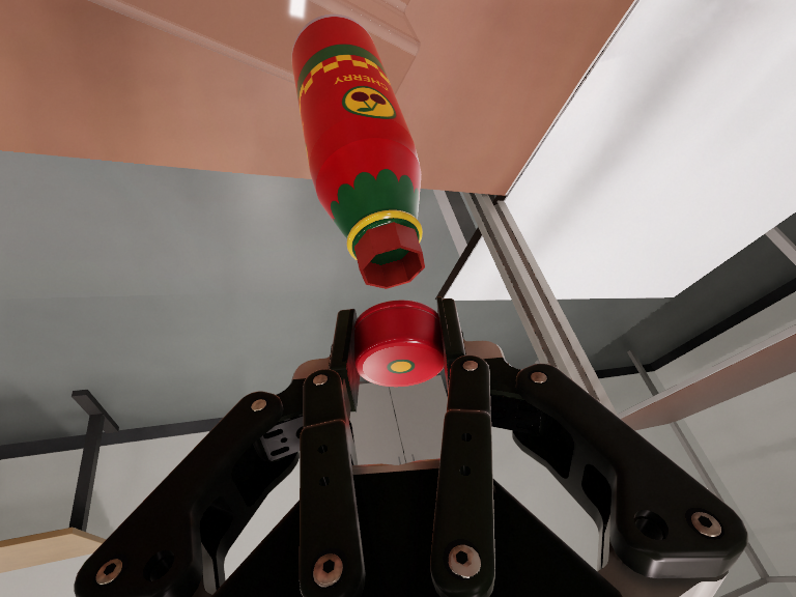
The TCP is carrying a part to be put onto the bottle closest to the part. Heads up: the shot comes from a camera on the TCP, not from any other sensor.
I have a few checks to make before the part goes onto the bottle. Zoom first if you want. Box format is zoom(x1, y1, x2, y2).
zoom(260, 210, 470, 420)
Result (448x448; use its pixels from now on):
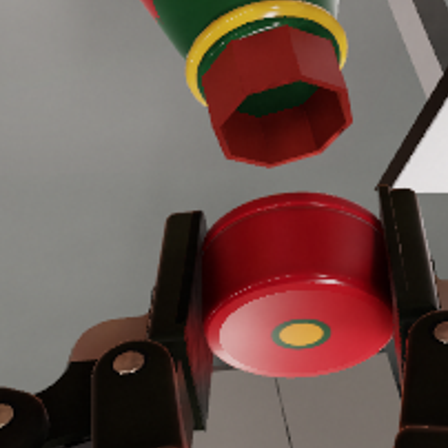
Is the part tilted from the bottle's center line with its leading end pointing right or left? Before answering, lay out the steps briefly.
Leading end at (294, 248)
10 mm back along its center line: (298, 292)
If it were straight, that would be at (307, 294)
The difference has a component of 7.9 px left
At about 5.41 px/mm, that's 7.9 / 5.41 = 1.5 mm
Its back end leans asin(1.5 / 10) = 9° that way, so its leading end points right
So: right
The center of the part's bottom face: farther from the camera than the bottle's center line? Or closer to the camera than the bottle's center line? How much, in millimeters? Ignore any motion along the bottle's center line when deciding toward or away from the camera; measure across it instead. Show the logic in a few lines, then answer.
Leading end at (294, 248), bottle at (284, 124)
Gap along the axis ≈ 27.9 mm
Pushed straight on, it lands at (264, 133)
Its miss has a component of 3.5 px farther from the camera
Scale that way ≈ 2.83 px/mm
Offset = 3.5 / 2.83 = 1.2 mm
So: 1.2 mm farther
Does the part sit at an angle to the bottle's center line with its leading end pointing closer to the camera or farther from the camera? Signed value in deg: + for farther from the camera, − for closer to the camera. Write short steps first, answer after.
Leading end at (294, 248)
10 mm back along its center line: (298, 292)
If it were straight, that would be at (307, 294)
The difference has a component of 3.2 px closer to the camera
At about 2.3 px/mm, that's 3.2 / 2.3 = 1.4 mm
Its back end leans asin(1.4 / 10) = 8° that way, so its leading end points farther from the camera
So: 8
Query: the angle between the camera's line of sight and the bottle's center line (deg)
54
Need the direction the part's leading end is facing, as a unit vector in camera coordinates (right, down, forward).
[-0.06, -0.77, 0.64]
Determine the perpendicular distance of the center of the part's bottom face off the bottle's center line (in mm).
4.7
